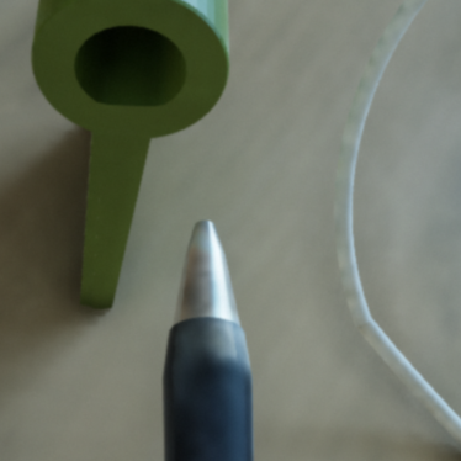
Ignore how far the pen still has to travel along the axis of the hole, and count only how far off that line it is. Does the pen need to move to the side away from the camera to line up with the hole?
No
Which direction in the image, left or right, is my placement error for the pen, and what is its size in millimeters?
Right, 10.6 mm
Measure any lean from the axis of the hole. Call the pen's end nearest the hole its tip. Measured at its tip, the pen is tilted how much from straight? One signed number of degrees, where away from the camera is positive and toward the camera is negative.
-7°
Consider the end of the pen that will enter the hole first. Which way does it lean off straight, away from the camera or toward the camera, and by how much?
Toward the camera, 7°
